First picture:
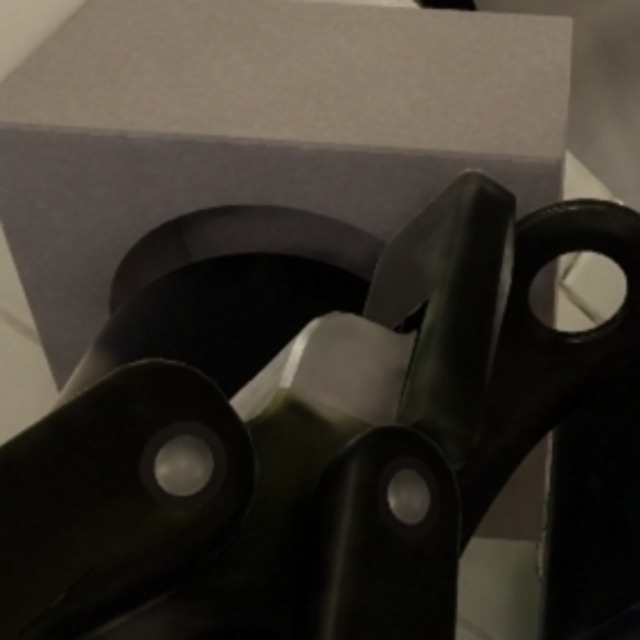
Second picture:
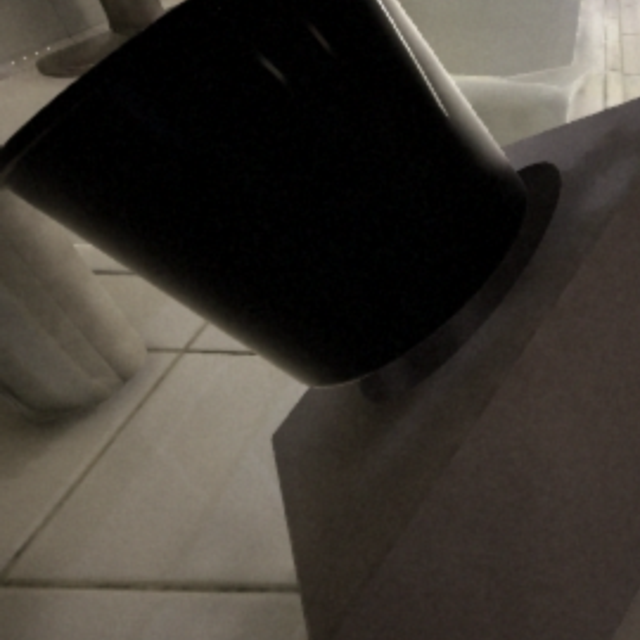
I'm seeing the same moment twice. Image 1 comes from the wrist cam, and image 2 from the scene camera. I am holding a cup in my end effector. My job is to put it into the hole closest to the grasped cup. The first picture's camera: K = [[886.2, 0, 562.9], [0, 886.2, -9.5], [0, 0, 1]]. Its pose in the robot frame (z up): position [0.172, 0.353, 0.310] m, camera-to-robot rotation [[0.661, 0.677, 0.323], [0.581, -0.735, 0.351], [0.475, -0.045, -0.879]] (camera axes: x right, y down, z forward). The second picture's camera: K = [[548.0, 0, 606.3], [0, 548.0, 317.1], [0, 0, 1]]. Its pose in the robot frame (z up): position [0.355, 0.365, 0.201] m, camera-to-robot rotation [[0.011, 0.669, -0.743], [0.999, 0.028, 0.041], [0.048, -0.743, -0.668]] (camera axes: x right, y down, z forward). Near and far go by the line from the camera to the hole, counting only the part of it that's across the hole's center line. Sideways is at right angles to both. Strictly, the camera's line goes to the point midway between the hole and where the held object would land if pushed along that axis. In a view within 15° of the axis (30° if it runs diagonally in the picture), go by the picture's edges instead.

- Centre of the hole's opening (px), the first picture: [286, 340]
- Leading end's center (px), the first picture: [271, 387]
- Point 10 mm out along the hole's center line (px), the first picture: [270, 380]
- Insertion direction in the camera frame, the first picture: [0.05, -0.47, 0.88]
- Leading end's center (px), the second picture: [416, 276]
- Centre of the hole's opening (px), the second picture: [454, 272]
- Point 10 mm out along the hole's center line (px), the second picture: [422, 248]
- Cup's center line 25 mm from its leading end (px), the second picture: [337, 198]
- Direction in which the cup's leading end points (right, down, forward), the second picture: [0.50, 0.65, 0.57]
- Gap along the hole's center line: 6.7 mm
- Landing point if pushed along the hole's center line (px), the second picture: [438, 292]
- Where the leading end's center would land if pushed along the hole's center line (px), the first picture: [282, 360]
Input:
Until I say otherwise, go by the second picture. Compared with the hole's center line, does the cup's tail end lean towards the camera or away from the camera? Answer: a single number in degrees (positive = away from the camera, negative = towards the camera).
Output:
-5
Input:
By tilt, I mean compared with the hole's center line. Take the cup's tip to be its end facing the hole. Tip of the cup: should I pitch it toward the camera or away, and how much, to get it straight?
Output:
Toward, 5°
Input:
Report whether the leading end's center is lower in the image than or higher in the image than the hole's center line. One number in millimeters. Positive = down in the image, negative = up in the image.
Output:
+6.5
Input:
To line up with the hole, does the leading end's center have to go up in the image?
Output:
Yes
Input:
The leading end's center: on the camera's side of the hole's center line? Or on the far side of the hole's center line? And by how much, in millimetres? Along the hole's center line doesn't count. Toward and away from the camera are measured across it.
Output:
0.8 mm to the far side
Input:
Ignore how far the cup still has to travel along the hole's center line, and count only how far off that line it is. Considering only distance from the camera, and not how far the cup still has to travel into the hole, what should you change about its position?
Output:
Move it closer to the camera
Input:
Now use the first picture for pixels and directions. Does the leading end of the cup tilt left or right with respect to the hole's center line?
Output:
Left
